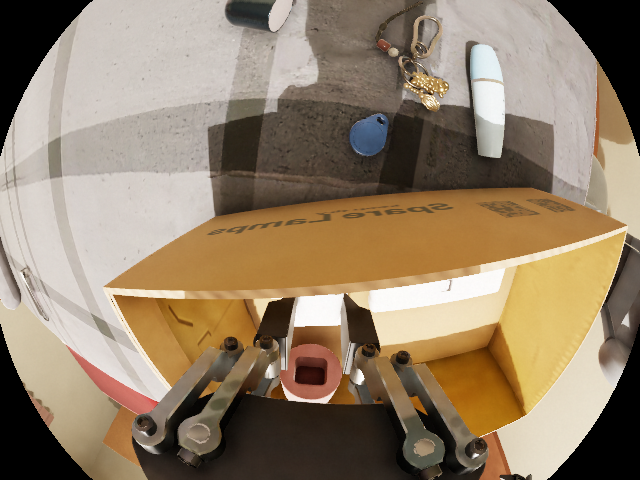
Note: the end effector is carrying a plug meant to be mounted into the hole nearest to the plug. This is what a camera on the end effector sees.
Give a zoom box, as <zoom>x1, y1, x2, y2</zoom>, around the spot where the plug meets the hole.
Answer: <zoom>210, 240, 380, 410</zoom>
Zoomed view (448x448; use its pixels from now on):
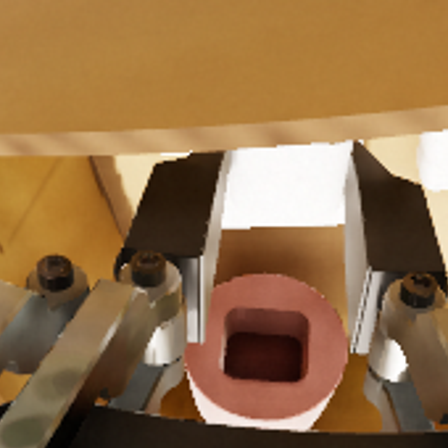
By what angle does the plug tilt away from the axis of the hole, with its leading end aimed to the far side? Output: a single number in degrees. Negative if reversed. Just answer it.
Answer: -6
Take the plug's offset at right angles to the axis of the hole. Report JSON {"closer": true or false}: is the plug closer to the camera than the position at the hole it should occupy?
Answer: {"closer": false}
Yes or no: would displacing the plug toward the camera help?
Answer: Yes
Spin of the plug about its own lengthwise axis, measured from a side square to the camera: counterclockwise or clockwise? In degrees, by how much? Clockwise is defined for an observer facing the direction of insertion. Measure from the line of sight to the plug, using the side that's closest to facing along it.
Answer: 2° counterclockwise
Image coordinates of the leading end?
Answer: [286, 182]
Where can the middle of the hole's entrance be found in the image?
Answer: [265, 344]
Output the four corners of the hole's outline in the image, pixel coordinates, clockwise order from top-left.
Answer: [226, 305], [310, 311], [307, 384], [218, 377]
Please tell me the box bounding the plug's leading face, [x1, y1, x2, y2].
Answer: [231, 145, 338, 222]
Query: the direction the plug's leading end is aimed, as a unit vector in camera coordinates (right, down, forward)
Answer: [-0.07, 0.84, 0.54]
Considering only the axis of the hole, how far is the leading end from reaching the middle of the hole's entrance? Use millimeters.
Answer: Unclear at this size: about 62 to 84 mm. A closer look would help.
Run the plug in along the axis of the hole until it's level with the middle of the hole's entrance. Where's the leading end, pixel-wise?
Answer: [271, 292]
